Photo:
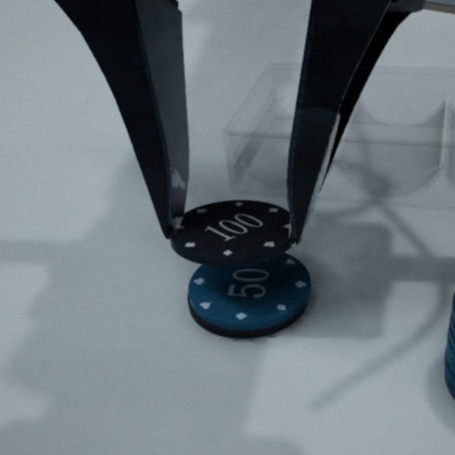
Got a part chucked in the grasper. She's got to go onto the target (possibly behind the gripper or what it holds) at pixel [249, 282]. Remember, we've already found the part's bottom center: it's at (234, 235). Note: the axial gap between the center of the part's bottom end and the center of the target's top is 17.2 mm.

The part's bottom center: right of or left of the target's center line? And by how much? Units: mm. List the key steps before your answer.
Bottom at (234, 235), target at (249, 282)
Gap along the axis ≈ 17.2 mm
Pushed straight on, it lands at (239, 280)
Its miss has a component of 10.0 px left
Scale that way ≈ 3.18 px/mm
Offset = 10.0 / 3.18 = 3.1 mm
=> Left, 3.1 mm
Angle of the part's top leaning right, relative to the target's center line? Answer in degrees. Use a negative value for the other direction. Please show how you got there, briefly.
Bottom at (234, 235)
10 mm back along its center line: (232, 205)
If it were straight, that would be at (231, 206)
The difference has a component of 1.0 px right
At about 3.41 px/mm, that's 1.0 / 3.41 = 0.3 mm
Its top leans asin(0.3 / 10) = 2° that way, so its bottom points left
=> 2
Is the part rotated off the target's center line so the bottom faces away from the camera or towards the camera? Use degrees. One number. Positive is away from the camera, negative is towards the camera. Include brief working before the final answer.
If it were straight, the part would be seen about 57° from end-on
It's seen about 63° from end-on
Its top leans 63 - 57 = 6° away from the camera, so its bottom points towards the camera
=> -6
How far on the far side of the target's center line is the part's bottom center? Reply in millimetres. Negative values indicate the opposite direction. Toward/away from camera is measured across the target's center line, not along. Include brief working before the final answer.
Bottom at (234, 235), target at (249, 282)
Gap along the axis ≈ 17.2 mm
Pushed straight on, it lands at (239, 280)
Its miss has a component of 2.9 px away from the camera
Scale that way ≈ 1.93 px/mm
Offset = 2.9 / 1.93 = 1.5 mm
=> 1.5
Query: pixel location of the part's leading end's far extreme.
(231, 208)
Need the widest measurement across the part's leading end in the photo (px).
128 px
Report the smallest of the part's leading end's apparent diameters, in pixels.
58 px
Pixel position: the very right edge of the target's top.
(310, 276)
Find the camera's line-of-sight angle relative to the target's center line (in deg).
53 degrees
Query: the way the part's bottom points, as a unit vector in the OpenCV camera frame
[0.03, 0.88, 0.47]
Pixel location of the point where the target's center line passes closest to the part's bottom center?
(245, 236)
